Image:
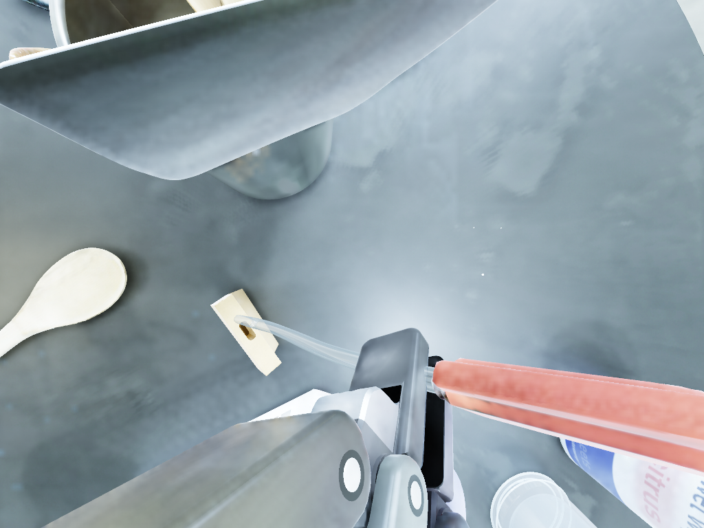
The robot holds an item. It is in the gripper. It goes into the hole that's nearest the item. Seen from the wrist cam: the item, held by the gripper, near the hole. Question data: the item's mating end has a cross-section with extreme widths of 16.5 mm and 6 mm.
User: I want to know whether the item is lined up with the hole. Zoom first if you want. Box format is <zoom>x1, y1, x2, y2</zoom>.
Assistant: <zoom>210, 270, 310, 370</zoom>
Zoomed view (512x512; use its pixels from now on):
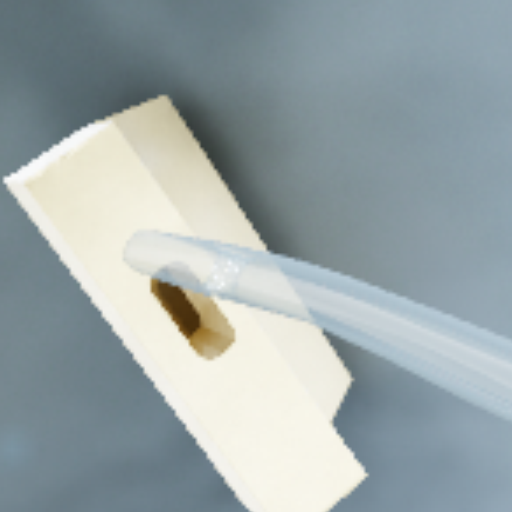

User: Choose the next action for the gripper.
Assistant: Swing the item's rear end 8 degrees to the left, pivoting on its leading end. Roll it 33 degrees clockwise, as seen from its rear end. Shift the item 7.0 mm to the right and 8.8 mm toward the bottom of the picture. Then push it straight in.
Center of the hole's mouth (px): (193, 310)
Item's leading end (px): (173, 262)
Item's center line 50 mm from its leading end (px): (314, 292)
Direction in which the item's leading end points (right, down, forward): [-0.62, 0.08, 0.78]

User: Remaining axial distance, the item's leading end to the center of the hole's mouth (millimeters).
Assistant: Hard to tell when looking along the axis: roughly 6 to 32 mm. A look from the side would settle it.
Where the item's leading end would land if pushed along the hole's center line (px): (149, 255)
